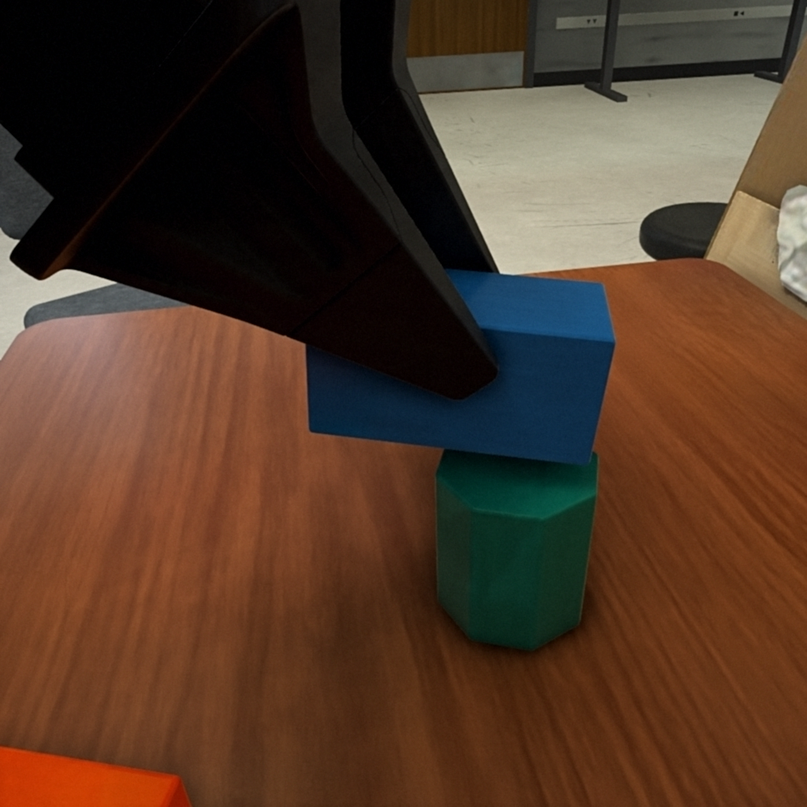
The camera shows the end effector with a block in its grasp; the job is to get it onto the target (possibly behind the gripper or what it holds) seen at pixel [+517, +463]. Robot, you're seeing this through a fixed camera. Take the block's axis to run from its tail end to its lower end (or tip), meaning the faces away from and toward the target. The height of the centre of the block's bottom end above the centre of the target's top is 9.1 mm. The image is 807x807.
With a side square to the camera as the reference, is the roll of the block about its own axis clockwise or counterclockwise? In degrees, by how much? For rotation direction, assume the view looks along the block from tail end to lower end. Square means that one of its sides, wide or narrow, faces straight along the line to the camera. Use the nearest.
clockwise, 3°
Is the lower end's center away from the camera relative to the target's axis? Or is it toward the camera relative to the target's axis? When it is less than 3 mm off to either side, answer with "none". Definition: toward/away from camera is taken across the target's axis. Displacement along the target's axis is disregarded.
away
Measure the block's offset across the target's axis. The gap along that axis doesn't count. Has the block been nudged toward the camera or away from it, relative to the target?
Away from it
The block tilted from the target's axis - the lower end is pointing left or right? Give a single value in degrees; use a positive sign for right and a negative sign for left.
-4
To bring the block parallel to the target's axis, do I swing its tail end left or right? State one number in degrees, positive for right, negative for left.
-4
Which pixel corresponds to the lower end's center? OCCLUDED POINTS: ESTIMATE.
[452, 414]
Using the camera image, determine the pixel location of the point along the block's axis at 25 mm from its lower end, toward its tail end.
[460, 313]
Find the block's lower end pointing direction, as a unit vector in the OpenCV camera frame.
[-0.04, 0.84, 0.53]
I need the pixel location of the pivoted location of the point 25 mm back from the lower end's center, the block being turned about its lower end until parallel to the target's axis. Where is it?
[451, 313]
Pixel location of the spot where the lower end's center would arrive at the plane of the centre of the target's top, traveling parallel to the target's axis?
[452, 447]
